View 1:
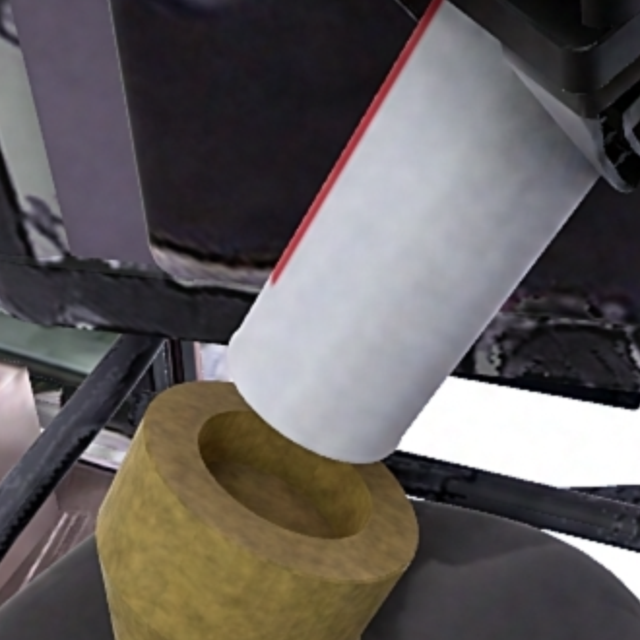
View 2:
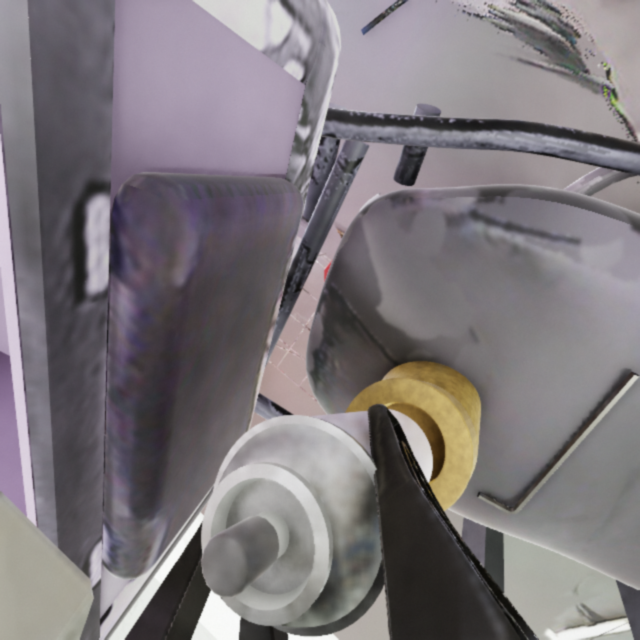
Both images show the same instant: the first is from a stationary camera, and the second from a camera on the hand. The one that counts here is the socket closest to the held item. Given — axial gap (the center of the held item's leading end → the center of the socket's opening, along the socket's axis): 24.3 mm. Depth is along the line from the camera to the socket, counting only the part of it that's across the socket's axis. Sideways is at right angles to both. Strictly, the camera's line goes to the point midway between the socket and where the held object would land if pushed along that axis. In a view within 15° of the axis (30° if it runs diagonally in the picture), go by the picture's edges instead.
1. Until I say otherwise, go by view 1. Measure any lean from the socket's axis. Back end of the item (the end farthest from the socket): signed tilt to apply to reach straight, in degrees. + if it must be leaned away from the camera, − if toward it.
4°
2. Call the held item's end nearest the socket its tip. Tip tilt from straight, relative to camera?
4° away from the camera.
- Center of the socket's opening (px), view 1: [287, 470]
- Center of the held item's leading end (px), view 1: [314, 392]
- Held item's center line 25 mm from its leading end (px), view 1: [363, 320]
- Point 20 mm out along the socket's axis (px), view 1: [320, 414]
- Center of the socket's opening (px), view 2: [400, 445]
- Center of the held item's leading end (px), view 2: [384, 456]
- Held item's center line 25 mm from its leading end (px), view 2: [374, 463]
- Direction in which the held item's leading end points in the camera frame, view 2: [0.36, 0.20, 0.91]
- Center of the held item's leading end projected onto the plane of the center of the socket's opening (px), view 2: [396, 450]
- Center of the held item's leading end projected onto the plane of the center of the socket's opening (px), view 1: [275, 462]
